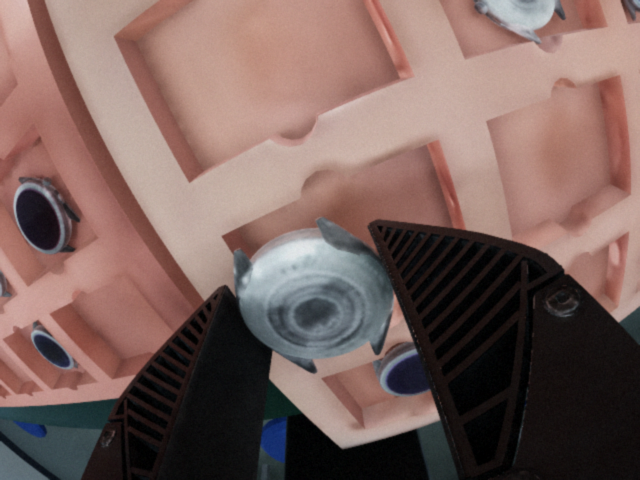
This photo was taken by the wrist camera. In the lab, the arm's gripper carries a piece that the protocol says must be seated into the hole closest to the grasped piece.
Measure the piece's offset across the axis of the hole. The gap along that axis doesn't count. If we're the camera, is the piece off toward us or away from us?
toward us
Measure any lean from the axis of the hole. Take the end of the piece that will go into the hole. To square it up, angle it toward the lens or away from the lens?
Away from the lens
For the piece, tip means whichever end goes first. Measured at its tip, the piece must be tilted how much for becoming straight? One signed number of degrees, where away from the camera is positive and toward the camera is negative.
+2°
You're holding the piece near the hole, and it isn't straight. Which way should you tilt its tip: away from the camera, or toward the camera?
away
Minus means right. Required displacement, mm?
-16 mm
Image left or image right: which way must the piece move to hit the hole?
Image right
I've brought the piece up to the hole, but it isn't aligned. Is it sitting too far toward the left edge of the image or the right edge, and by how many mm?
The left edge, 16 mm
